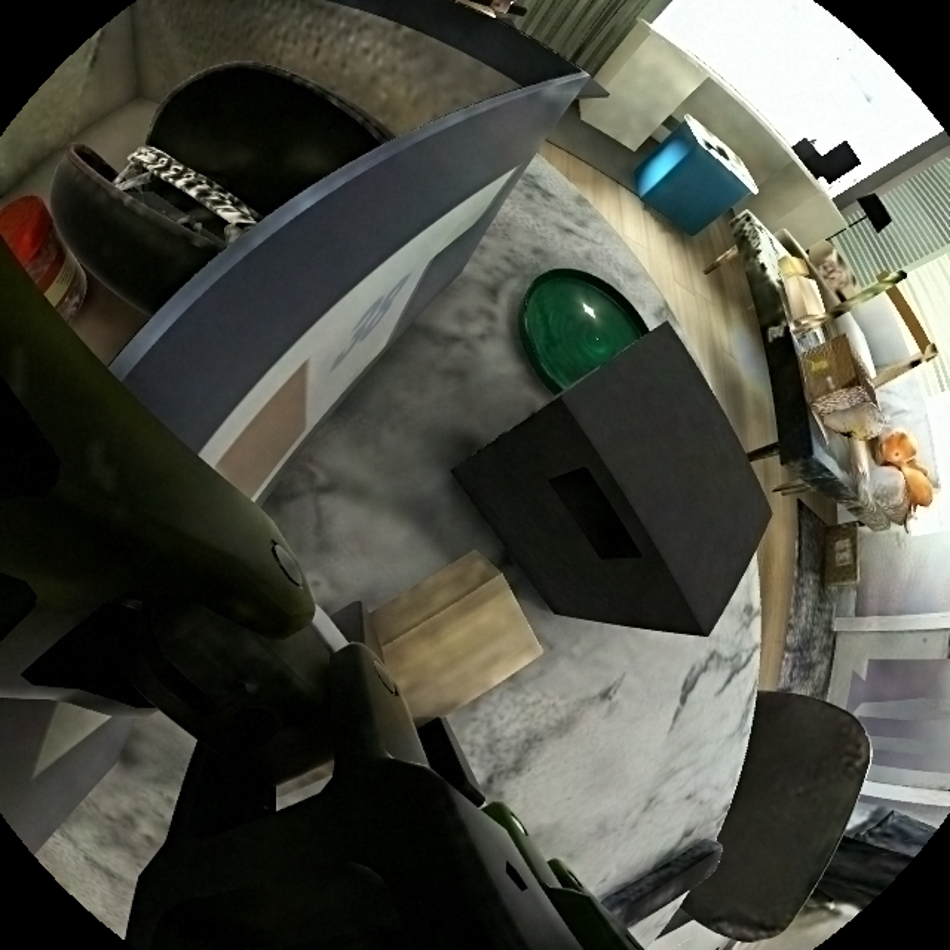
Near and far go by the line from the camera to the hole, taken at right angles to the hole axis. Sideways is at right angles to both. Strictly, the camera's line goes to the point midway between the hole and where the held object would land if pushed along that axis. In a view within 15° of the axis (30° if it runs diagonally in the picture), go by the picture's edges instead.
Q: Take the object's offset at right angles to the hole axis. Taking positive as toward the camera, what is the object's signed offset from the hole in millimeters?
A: +2 mm
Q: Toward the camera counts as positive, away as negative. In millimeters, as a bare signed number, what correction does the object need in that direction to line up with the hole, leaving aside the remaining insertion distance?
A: -2
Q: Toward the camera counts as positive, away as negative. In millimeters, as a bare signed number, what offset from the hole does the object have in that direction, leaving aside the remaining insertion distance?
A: 2
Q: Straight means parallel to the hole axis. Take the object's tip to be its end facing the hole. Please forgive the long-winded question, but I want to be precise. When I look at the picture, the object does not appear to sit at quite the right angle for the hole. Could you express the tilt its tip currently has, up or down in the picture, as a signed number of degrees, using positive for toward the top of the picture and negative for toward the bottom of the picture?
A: -8.9°
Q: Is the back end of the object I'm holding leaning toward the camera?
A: No.
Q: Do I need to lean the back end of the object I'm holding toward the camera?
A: Yes.
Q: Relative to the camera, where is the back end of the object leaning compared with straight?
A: Away from the camera
